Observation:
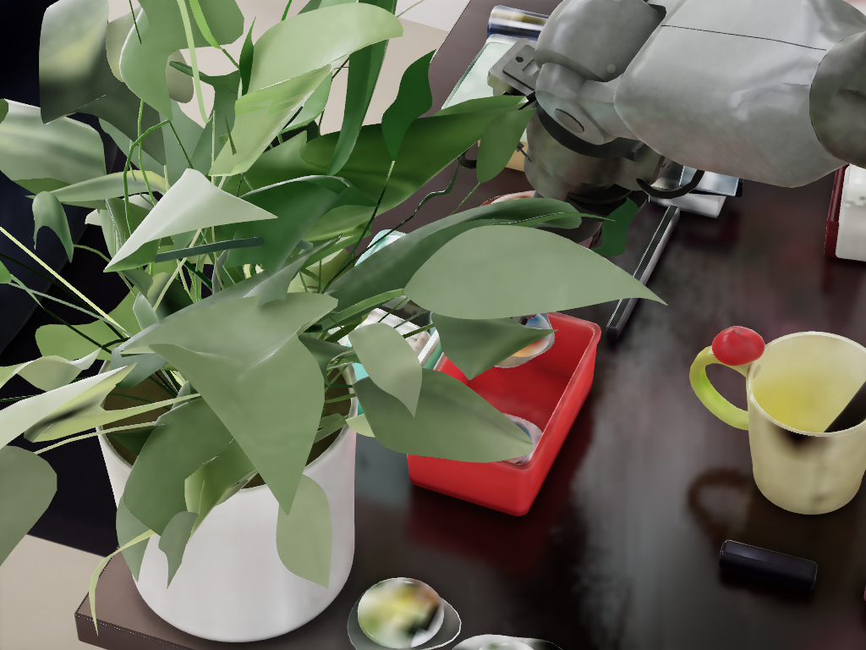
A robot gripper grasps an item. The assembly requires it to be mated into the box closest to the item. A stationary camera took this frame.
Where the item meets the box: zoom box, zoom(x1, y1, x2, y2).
zoom(340, 130, 800, 590)
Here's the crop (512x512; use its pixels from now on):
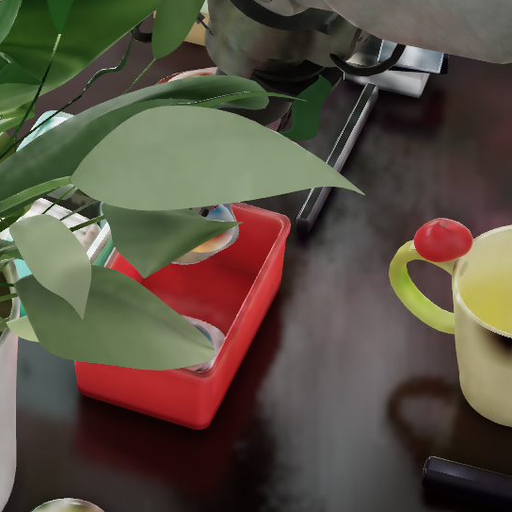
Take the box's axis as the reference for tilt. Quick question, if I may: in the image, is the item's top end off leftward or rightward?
It is off 6° rightward.
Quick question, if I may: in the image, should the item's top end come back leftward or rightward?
It should come back 6° leftward.
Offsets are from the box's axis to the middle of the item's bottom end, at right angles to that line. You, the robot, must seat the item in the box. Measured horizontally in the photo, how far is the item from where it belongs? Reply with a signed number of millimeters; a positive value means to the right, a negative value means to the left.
+4.2 mm
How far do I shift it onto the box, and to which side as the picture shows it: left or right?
4.2 mm to the left
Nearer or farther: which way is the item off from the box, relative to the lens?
Farther
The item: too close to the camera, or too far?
Too far
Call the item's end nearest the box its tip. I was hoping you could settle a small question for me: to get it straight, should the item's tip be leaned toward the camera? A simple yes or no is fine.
Yes
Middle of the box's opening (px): (180, 275)
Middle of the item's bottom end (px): (187, 222)
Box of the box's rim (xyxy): [71, 181, 287, 374]
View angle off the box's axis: 43°
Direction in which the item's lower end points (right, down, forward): [-0.09, 0.63, 0.77]
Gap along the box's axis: 0.0069 m
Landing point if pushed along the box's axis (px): (187, 230)
